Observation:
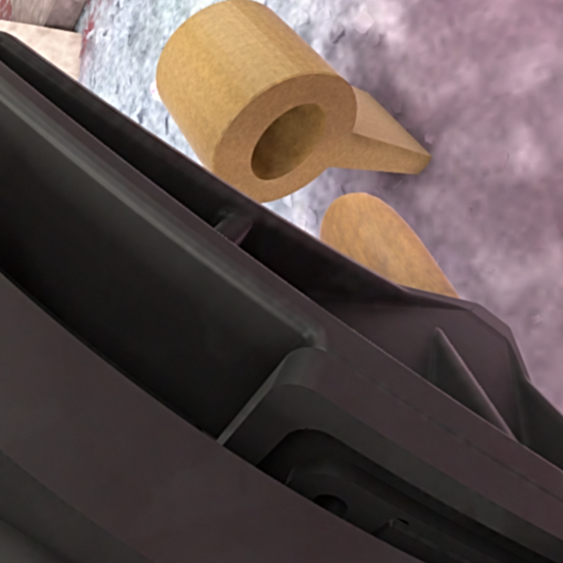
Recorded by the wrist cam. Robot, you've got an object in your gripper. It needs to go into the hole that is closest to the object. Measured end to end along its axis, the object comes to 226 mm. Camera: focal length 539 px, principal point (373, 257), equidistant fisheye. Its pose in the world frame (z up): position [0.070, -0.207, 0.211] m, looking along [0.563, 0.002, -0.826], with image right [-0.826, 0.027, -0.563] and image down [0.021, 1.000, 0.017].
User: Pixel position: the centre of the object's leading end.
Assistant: (338, 204)

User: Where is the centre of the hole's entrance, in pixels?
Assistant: (288, 143)

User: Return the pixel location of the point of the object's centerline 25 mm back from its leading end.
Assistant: (375, 264)

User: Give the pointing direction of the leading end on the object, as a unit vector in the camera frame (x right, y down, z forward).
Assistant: [-0.44, -0.72, 0.54]

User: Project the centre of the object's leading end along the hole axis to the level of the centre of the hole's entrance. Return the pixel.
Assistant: (292, 148)

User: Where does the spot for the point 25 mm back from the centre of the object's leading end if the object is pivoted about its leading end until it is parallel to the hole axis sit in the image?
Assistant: (388, 264)

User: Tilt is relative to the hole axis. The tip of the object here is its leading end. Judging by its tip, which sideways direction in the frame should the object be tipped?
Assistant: Left

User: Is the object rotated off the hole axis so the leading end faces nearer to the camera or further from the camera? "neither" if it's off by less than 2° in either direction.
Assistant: Further

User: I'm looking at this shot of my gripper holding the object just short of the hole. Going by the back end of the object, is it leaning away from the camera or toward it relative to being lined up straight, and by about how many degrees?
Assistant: Toward the camera, 10.8°

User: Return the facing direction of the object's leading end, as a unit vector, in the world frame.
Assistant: [0.65, -0.73, -0.21]

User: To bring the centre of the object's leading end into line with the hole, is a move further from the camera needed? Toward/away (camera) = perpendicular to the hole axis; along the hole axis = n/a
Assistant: No

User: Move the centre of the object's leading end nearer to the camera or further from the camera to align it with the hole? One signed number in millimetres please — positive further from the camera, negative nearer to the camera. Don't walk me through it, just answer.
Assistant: -3.5

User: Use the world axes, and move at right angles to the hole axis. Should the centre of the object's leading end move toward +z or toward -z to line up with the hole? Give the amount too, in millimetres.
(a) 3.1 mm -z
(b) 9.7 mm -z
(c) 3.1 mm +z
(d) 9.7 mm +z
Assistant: c

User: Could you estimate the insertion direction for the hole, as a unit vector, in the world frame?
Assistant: [0.68, -0.73, 0.00]
